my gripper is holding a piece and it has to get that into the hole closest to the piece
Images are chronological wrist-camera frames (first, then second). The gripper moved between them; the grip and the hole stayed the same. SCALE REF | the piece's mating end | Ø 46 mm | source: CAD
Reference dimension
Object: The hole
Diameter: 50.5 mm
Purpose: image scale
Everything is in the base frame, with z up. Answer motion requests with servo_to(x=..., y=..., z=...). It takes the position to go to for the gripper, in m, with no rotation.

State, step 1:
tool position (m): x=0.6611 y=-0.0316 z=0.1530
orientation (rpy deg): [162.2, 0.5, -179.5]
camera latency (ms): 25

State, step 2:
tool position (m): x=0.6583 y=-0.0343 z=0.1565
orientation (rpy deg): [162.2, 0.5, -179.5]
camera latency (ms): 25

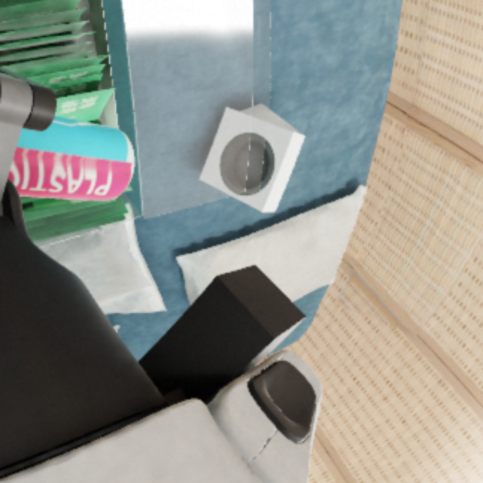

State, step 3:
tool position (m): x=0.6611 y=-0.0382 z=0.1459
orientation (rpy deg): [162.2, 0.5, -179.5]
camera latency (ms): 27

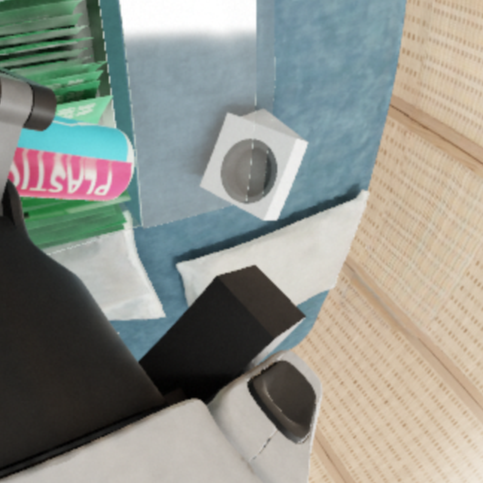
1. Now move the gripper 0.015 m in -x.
servo_to(x=0.6461, y=-0.0382, z=0.1459)

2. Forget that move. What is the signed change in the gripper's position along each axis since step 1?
x=0.0000 y=-0.0066 z=-0.0071
